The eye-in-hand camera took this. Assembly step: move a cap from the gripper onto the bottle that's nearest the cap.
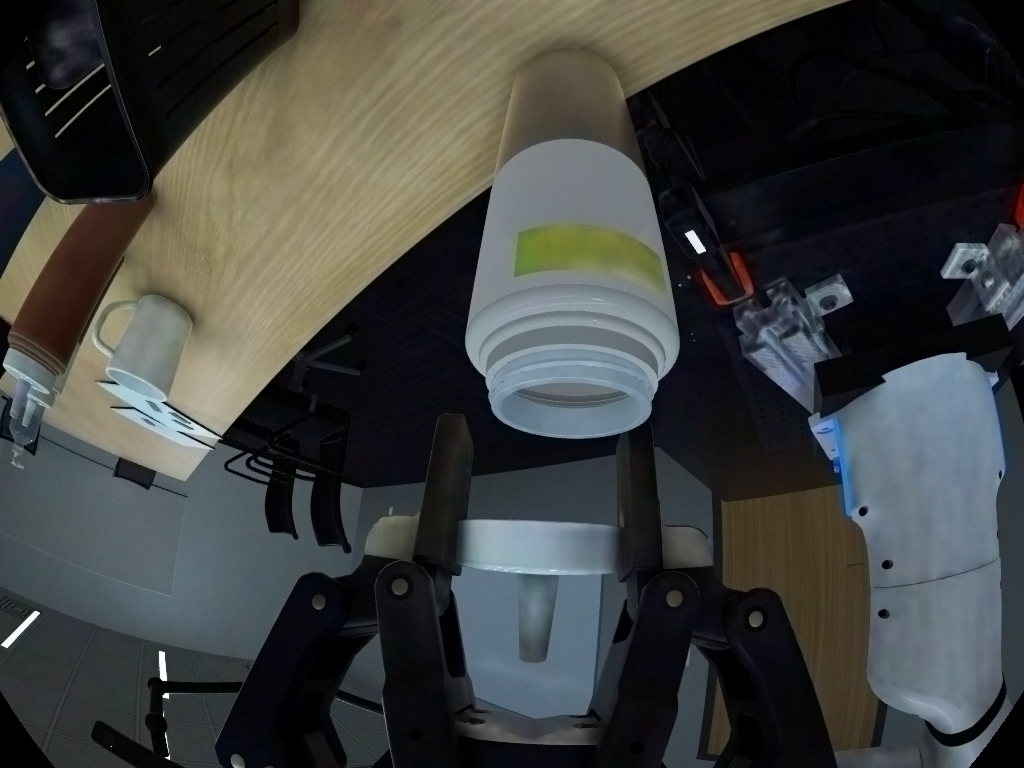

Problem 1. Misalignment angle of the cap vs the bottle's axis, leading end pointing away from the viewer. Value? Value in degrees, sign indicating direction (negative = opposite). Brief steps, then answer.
Leading end at (540,526)
30 mm back along its center line: (533,646)
If it were straight, that would be at (531,647)
The difference has a component of 0.9 px away from the viewer
At about 0.77 px/mm, that's 0.9 / 0.77 = 1.2 mm
Its tail end leans asin(1.2 / 30) = 2° that way, so its leading end points toward the viewer
Answer: -2
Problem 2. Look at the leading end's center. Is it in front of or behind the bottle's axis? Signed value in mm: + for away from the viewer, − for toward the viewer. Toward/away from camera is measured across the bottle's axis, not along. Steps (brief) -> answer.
Leading end at (540,526), bottle at (571,414)
Gap along the axis ≈ 21.7 mm
Pushed straight on, it lands at (545,442)
Its miss has a component of 28.9 px away from the viewer
Scale that way ≈ 1.42 px/mm
Offset = 28.9 / 1.42 = 20.4 mm
Answer: +20.4
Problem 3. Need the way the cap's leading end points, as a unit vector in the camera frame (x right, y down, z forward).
[0.06, -0.92, 0.40]
